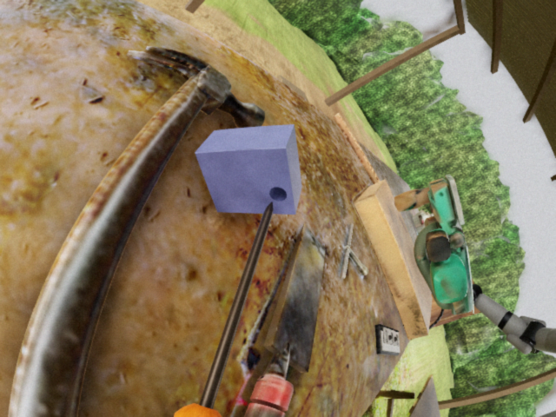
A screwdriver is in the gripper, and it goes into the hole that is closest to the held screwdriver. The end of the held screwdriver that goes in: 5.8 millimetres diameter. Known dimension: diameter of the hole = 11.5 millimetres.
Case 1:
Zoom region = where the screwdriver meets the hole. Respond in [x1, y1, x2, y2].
[230, 160, 330, 260]
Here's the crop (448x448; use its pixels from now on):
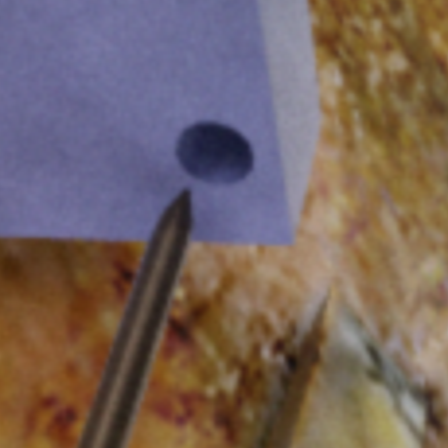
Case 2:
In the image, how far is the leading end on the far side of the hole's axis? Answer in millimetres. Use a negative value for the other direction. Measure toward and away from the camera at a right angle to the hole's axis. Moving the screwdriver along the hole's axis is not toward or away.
7.7
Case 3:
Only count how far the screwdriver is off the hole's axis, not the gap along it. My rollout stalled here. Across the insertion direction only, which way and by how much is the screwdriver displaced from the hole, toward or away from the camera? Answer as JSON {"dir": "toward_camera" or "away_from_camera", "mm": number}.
{"dir": "away_from_camera", "mm": 7.7}
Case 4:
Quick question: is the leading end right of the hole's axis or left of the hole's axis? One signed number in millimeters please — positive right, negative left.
-2.1
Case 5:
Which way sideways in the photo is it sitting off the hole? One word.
left
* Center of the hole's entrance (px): (214, 154)
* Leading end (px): (186, 190)
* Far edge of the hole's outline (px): (204, 182)
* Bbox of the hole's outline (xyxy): [175, 122, 254, 185]
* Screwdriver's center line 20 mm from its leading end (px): (154, 287)
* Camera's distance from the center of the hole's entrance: 16.5 cm
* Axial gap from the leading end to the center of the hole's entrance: 0.7 mm
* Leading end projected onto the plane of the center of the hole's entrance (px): (187, 187)
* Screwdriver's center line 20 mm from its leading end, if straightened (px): (154, 288)
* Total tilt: 0.2°
